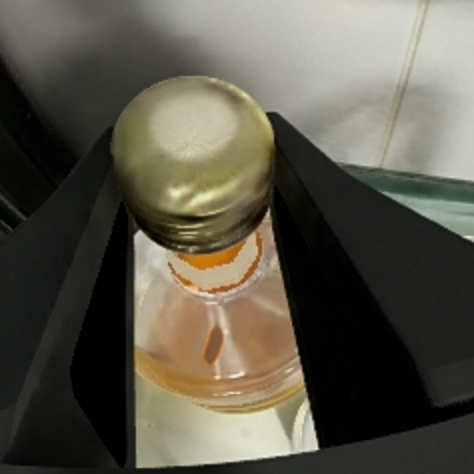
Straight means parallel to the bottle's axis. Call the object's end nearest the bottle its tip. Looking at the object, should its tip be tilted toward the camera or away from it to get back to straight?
toward

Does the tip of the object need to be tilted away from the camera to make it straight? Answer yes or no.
no

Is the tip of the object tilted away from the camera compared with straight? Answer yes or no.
yes

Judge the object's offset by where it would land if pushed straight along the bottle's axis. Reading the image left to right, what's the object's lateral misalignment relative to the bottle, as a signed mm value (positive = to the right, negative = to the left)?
+1 mm

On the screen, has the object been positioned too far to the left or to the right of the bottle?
It has been positioned too far to the right.

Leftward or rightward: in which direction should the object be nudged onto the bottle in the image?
Leftward

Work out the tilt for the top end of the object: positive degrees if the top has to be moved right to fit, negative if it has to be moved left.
-4°

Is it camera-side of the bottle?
Yes.
